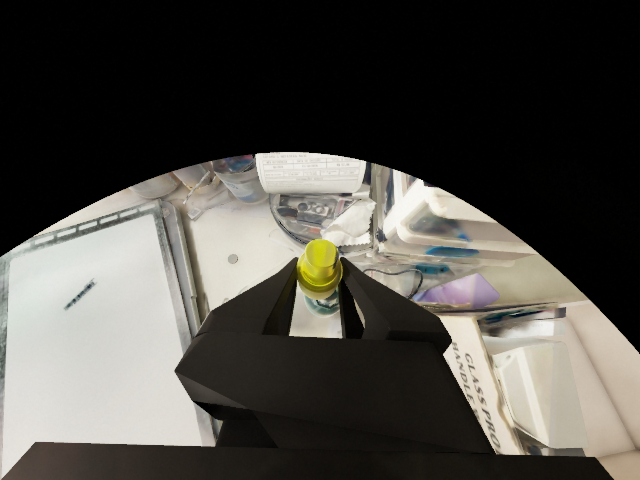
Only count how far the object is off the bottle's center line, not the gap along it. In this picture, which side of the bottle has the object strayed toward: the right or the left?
It has strayed toward the left.
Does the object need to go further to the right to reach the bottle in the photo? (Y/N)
Y
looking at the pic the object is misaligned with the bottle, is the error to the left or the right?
to the left
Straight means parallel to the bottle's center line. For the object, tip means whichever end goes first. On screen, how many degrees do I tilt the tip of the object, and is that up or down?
6°, up
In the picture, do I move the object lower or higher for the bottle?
Move it lower in the picture.
